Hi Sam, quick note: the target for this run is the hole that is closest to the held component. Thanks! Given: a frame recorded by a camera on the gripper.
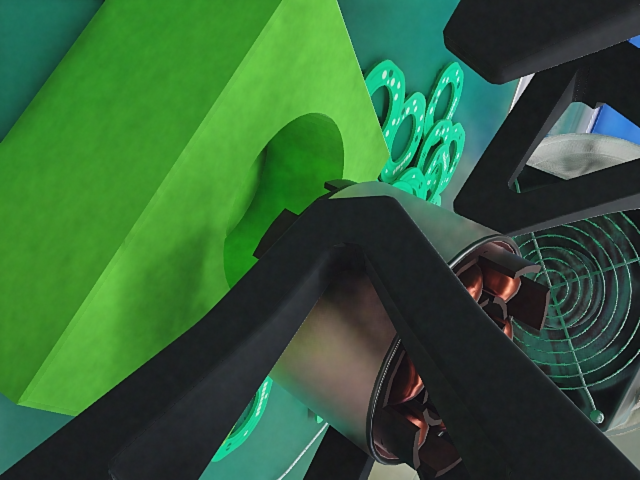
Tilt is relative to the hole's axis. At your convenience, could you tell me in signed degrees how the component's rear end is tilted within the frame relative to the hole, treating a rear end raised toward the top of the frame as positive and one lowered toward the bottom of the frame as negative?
-3°
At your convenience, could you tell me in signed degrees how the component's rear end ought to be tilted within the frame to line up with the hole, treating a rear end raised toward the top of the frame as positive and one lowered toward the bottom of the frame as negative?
+3°
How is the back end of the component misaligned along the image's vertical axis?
Tilted down
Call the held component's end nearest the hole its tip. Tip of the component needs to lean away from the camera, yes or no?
No
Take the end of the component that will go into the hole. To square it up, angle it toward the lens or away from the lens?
Toward the lens
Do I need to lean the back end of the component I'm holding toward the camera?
No.
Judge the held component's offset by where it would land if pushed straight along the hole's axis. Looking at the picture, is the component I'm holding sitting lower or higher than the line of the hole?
lower
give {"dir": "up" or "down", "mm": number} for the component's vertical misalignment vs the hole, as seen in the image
{"dir": "down", "mm": 9.8}
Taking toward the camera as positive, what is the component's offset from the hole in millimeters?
10.7 mm
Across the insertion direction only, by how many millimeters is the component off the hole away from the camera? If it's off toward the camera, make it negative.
-10.7 mm
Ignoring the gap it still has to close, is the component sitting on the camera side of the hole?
Yes
